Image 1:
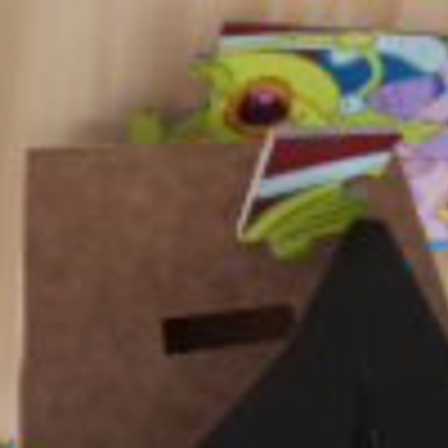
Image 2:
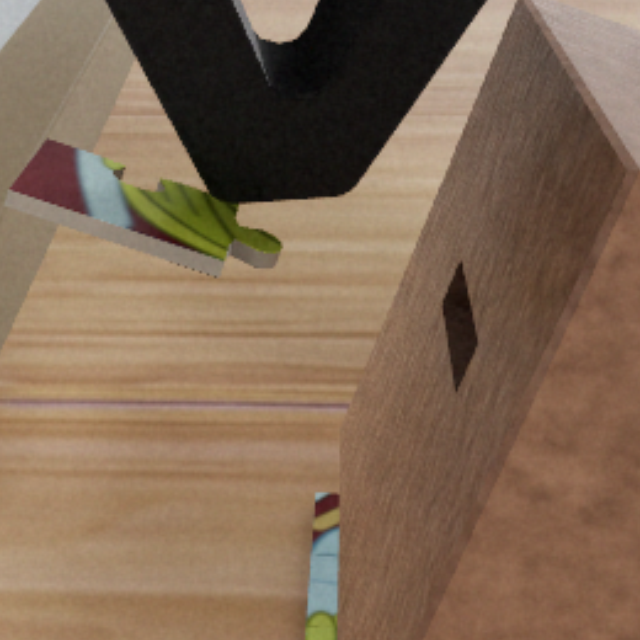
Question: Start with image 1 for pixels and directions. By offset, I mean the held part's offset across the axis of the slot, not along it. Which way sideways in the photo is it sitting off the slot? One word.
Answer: right

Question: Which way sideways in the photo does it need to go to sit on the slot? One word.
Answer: left

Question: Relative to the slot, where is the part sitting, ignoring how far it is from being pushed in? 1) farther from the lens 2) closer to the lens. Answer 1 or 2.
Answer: 1
